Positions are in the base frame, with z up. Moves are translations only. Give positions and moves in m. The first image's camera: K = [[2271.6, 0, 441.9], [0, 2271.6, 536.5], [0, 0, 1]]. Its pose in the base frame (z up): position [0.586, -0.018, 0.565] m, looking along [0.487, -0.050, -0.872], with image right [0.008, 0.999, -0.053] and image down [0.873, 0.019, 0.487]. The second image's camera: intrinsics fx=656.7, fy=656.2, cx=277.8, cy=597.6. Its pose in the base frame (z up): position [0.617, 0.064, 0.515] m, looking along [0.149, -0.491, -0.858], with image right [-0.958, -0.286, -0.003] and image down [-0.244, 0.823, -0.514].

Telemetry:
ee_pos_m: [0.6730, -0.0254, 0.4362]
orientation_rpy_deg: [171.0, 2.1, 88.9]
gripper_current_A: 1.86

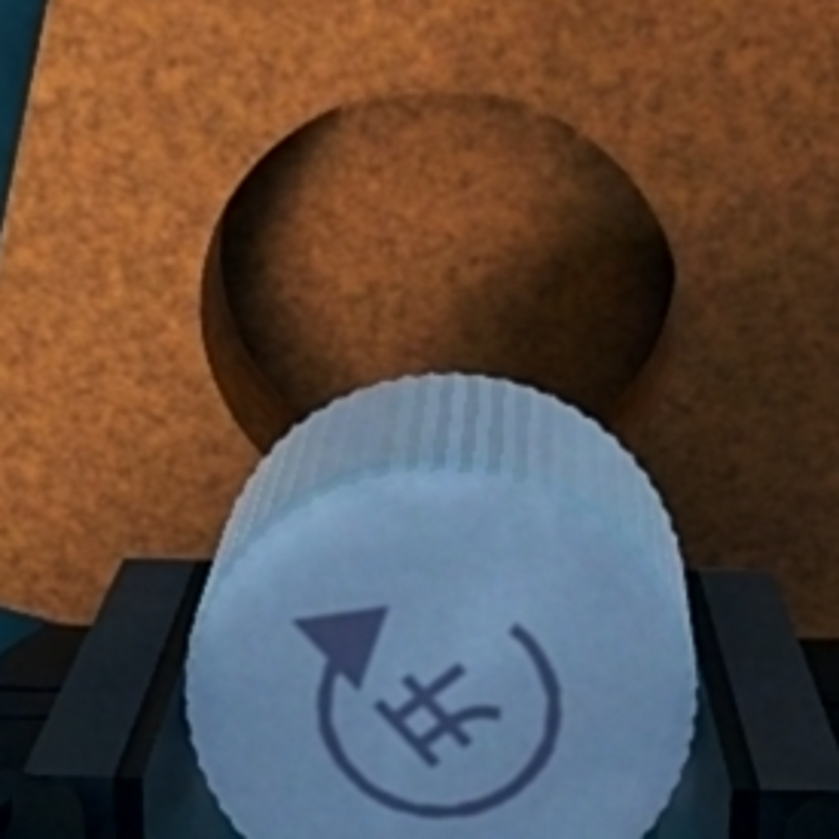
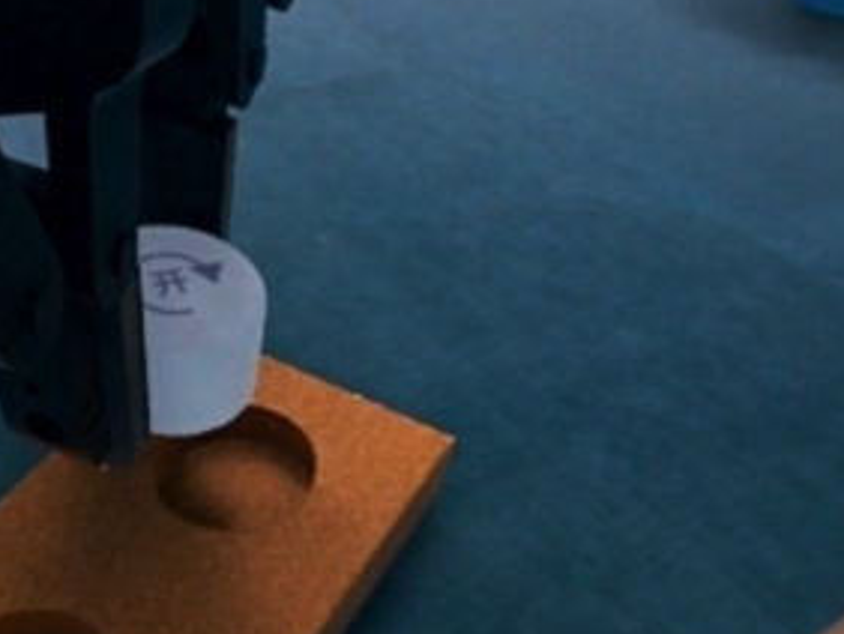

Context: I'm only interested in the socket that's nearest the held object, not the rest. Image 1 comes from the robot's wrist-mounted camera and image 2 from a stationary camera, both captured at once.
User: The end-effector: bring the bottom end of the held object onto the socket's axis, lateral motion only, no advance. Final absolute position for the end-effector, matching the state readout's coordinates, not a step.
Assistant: [0.6632, -0.0273, 0.4362]

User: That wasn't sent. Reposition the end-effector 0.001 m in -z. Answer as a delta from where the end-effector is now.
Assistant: [0.0000, 0.0000, -0.0010]
